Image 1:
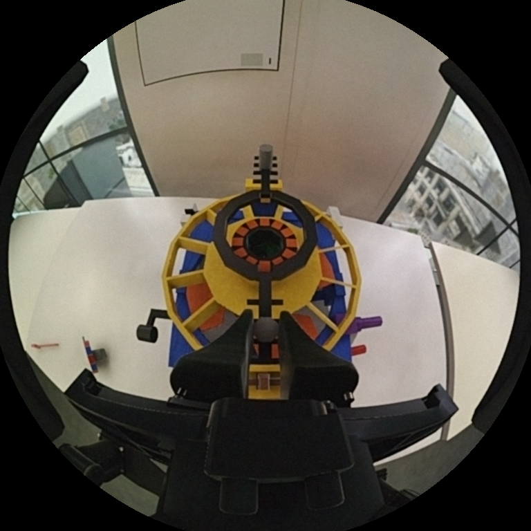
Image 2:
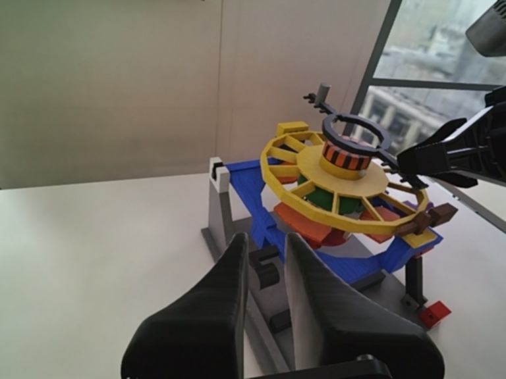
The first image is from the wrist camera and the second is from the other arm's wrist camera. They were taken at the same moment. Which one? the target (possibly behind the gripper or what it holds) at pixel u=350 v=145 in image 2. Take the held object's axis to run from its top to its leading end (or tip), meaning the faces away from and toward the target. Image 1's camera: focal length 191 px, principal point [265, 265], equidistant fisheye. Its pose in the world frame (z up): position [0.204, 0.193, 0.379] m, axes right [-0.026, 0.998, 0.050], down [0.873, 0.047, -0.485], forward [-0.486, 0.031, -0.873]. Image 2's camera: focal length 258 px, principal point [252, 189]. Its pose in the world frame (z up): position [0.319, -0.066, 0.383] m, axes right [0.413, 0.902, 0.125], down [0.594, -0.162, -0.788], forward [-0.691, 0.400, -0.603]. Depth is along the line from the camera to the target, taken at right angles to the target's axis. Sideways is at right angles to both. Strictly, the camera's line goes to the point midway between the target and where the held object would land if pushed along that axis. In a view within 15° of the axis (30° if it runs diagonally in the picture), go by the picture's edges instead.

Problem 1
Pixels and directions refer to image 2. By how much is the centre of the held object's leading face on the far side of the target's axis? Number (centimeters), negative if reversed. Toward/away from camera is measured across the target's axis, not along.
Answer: -0.07
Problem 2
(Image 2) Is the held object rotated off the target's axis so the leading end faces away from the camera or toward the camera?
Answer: Away
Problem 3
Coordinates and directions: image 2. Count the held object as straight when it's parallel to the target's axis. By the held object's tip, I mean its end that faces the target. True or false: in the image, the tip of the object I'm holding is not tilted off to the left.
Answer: False
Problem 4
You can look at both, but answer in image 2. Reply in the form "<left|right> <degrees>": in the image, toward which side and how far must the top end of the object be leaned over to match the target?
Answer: left 4
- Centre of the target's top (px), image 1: [264, 241]
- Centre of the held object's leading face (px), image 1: [265, 232]
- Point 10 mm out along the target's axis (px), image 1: [265, 235]
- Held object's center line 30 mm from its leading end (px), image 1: [266, 210]
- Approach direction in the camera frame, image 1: [-0.05, 0.48, 0.87]
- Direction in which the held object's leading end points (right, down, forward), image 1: [-0.02, 0.38, 0.93]
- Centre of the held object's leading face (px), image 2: [354, 135]
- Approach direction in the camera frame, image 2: [-0.13, 0.79, 0.60]
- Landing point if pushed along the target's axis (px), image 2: [350, 146]
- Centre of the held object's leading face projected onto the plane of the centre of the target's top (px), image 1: [264, 242]
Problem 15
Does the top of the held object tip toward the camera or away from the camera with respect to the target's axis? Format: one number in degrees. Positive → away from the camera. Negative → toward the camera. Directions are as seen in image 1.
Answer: -7
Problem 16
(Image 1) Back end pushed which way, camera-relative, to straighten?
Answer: Away from the camera.
